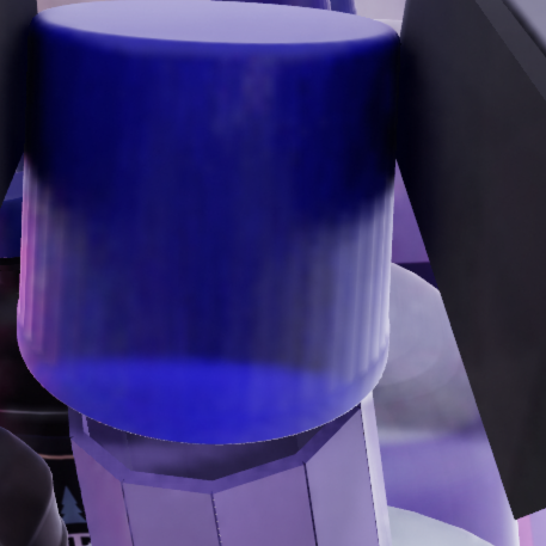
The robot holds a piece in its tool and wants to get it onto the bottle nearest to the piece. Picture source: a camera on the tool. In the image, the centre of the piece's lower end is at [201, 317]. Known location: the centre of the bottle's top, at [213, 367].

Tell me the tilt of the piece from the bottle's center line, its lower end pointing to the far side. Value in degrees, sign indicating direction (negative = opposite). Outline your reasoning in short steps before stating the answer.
If it were straight, the piece would be seen about 58° from end-on
It's seen about 61° from end-on
Its rear end leans 61 - 58 = 3° to the far side, so its lower end points to the near side
So: -3

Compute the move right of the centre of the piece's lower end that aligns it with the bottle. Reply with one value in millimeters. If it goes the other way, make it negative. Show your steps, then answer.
Lower end at [201, 317], bottle at [213, 367]
Gap along the axis ≈ 6.2 mm
Pushed straight on, it lands at [210, 368]
Its miss has a component of 3.2 px left
Scale that way ≈ 9.09 px/mm
Offset = 3.2 / 9.09 = 0.4 mm
So: +0.4

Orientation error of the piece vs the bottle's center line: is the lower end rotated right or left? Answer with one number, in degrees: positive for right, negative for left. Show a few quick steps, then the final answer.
Lower end at [201, 317]
30 mm back along its center line: [212, 44]
If it were straight, that would be at [157, 50]
The difference has a component of 55.5 px right
At about 9.6 px/mm, that's 55.5 / 9.6 = 5.8 mm
Its rear end leans asin(5.8 / 30) = 11° that way, so its lower end points left
So: -11

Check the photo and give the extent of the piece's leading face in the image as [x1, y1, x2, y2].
[16, 240, 388, 445]

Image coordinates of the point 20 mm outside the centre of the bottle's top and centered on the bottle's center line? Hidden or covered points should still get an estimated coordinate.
[185, 197]

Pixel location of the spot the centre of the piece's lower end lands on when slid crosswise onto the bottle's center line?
[204, 316]
